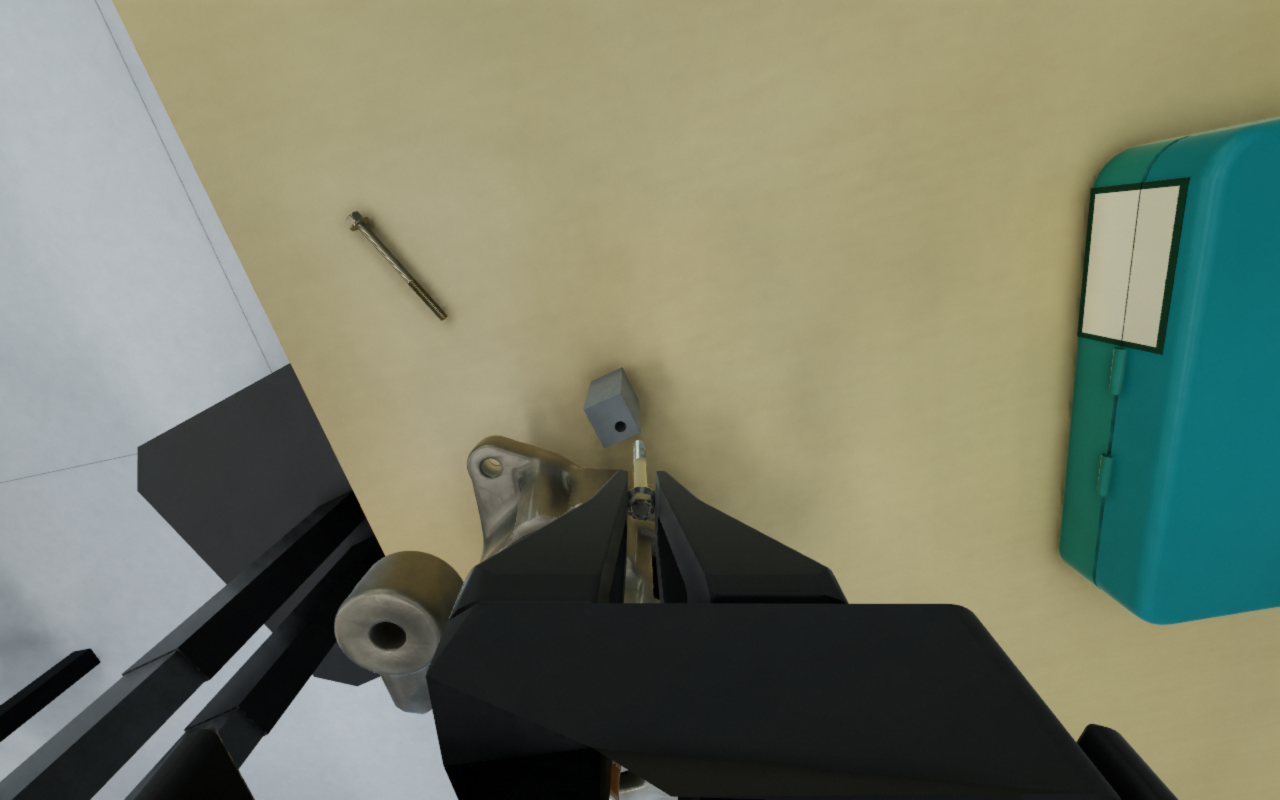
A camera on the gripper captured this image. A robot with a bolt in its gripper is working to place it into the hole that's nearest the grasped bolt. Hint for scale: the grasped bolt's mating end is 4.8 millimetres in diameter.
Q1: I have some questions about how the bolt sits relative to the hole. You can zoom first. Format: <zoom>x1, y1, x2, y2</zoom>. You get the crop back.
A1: <zoom>600, 390, 700, 490</zoom>
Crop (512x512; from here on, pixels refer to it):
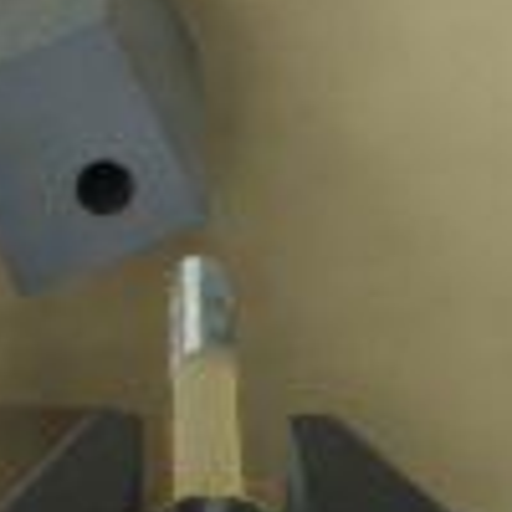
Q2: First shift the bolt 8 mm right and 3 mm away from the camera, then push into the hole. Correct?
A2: Not yet. That move goes the wrong way. Swing the bolt's back end 7 degrees away from the camera, pivoting on its leading end. Shift the bolt 8 mm left and 3 mm away from the camera. Then slide it straight in.
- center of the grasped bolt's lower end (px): (200, 280)
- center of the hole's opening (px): (105, 187)
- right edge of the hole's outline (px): (134, 188)
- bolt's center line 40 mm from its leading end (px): (207, 459)
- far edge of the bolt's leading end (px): (200, 308)
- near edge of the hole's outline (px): (105, 159)
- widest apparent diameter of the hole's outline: 59 px
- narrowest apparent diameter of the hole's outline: 55 px
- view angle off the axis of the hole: 22 degrees
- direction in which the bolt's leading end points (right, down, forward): [-0.01, -0.21, 0.98]
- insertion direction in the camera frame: [-0.02, -0.32, 0.95]
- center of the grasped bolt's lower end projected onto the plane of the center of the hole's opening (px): (196, 162)
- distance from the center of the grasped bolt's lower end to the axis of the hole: 9 mm
